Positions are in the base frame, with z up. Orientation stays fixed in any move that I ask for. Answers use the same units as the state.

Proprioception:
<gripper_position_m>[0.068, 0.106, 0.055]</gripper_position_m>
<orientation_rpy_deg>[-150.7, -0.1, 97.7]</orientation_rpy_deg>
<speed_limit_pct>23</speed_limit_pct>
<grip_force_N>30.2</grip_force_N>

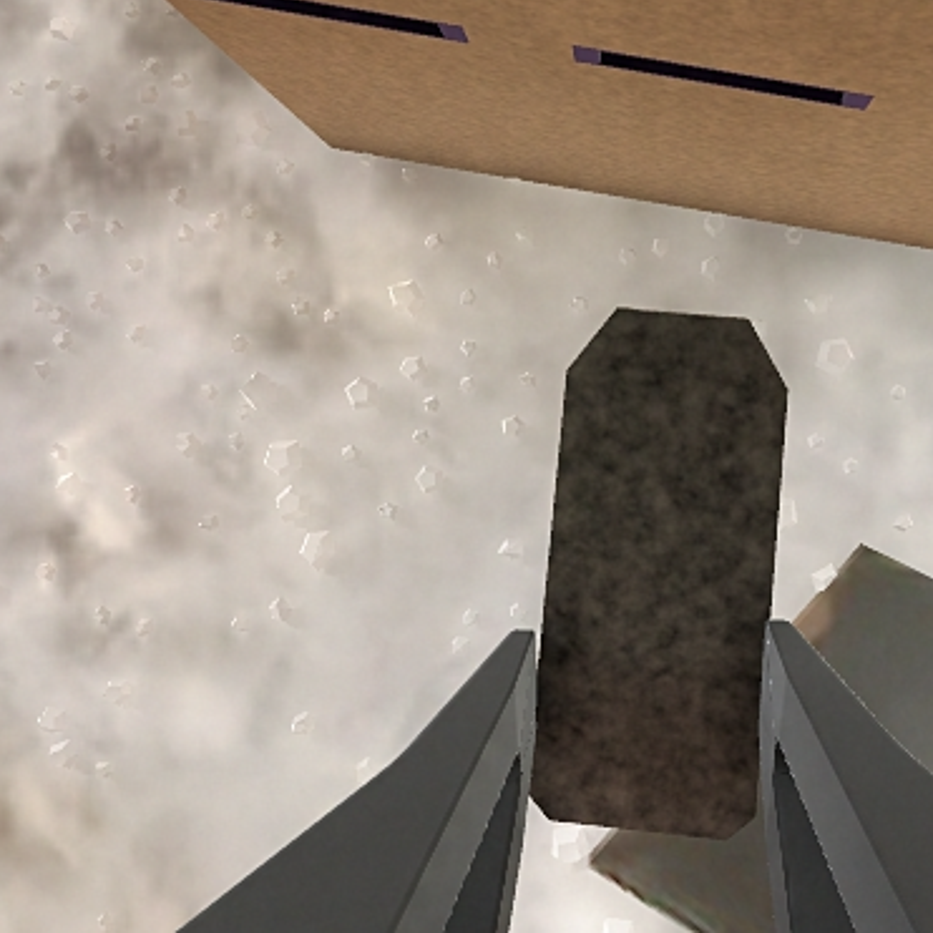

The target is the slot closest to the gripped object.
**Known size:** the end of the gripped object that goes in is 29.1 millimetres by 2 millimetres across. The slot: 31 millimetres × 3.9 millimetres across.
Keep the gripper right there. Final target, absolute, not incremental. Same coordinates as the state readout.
[0.068, 0.106, 0.055]
